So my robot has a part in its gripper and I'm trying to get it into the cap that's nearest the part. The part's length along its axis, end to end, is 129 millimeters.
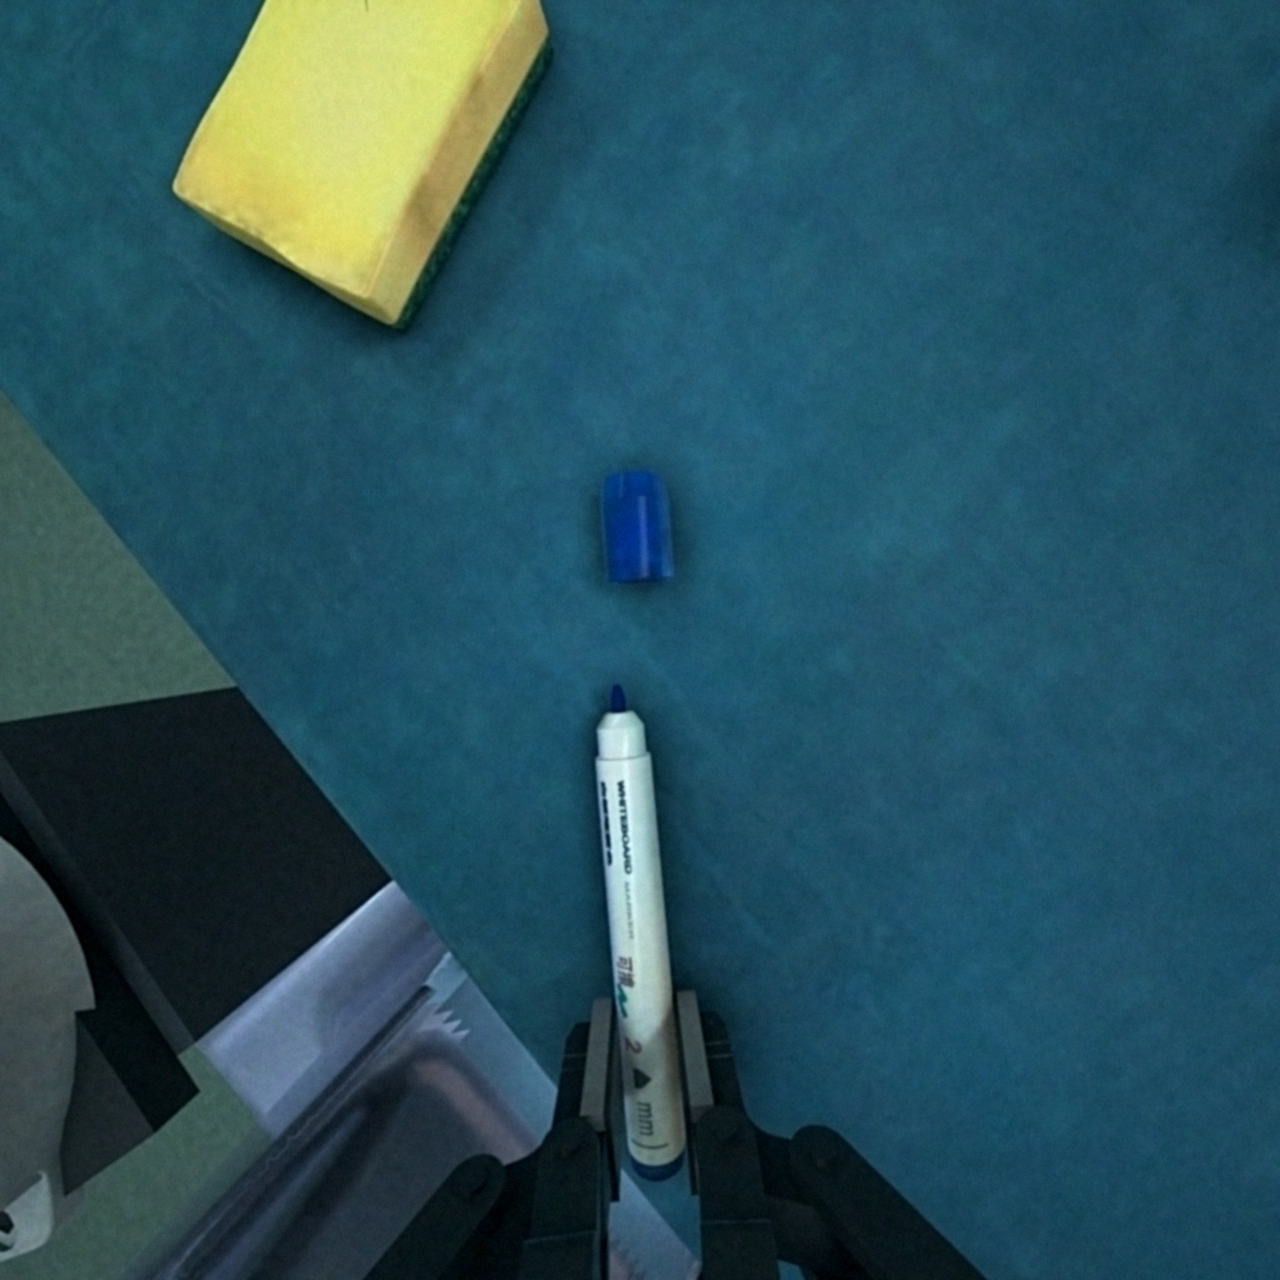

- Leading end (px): [616, 684]
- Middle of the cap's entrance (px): [640, 581]
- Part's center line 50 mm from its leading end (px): [632, 862]
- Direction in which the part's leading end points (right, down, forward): [-0.09, -0.99, 0.06]
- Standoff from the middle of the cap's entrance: 28.8 mm
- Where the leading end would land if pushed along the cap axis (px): [608, 583]
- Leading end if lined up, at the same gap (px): [648, 681]

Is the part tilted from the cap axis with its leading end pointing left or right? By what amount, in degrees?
Left, 1°

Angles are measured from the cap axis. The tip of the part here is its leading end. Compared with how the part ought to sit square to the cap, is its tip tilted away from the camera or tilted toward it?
Away from the camera

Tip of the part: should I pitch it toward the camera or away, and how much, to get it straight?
Toward, 6°

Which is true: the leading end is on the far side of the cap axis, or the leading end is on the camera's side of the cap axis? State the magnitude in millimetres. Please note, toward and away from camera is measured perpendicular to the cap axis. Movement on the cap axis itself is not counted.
Can't tell exactly from this view: probably between 12.0 mm to the camera's side and 8.0 mm to the far side. A closer look or another angle would help.
